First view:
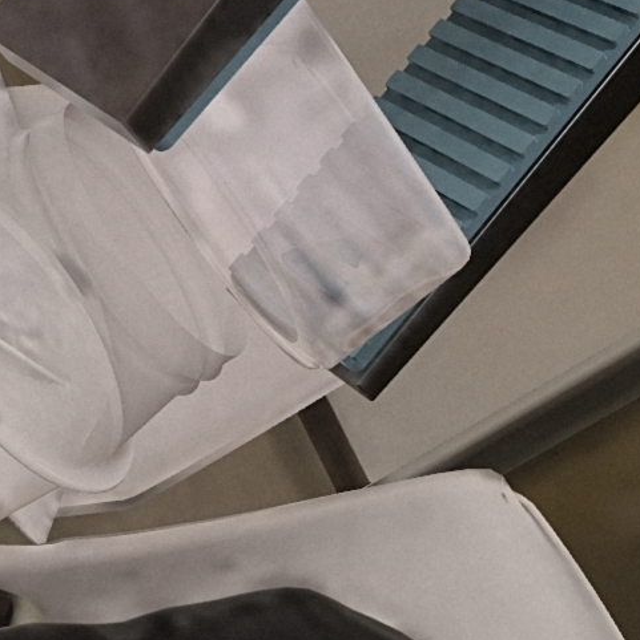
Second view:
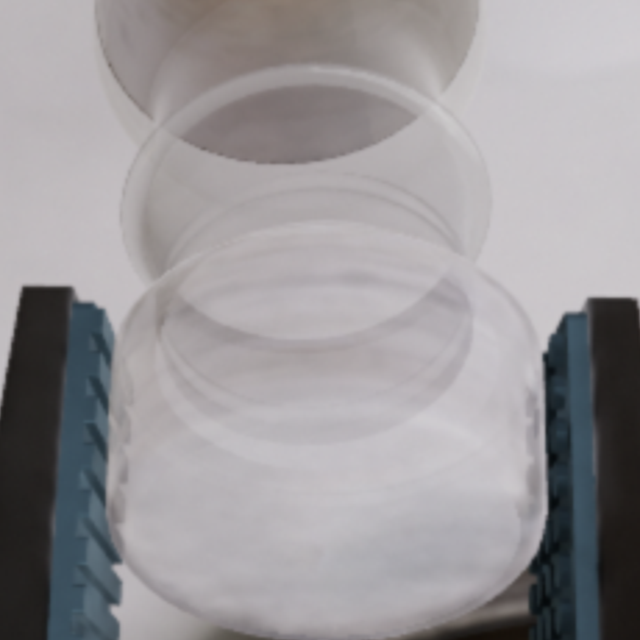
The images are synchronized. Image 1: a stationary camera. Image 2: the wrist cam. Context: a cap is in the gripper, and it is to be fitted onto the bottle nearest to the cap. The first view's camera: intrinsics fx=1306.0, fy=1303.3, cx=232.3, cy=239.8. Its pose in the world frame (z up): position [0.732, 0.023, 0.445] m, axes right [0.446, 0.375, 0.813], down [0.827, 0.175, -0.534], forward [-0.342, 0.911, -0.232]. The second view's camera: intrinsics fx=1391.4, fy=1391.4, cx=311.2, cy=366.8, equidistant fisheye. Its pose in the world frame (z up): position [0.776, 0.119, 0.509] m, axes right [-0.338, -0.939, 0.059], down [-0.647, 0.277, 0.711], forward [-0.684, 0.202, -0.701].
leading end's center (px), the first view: (205, 205)
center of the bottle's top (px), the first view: (136, 242)
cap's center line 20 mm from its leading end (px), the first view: (365, 95)
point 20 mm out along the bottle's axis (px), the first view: (291, 138)
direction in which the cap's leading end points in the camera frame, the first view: [-0.82, 0.56, 0.13]
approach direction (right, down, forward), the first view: [-0.81, 0.53, 0.23]
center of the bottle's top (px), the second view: (315, 320)
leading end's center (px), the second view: (326, 370)
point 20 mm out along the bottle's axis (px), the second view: (328, 467)
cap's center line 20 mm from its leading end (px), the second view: (326, 541)
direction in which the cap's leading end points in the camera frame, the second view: [0.01, -0.76, 0.64]
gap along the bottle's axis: 8.8 mm
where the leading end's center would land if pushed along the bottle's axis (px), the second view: (321, 309)
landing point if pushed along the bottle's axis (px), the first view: (137, 250)
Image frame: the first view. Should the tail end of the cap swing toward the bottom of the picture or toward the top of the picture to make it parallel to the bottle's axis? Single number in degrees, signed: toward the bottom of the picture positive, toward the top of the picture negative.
1
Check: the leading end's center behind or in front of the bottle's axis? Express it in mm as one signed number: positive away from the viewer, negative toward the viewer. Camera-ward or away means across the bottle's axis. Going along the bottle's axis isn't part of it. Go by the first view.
-1.5
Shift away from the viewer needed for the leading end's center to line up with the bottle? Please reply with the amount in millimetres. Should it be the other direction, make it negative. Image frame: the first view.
1.5
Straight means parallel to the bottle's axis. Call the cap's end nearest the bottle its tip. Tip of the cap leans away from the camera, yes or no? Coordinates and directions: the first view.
No
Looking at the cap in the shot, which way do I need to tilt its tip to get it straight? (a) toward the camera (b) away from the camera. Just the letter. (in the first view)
b
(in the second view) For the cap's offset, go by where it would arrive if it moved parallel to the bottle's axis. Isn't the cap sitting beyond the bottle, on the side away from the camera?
No
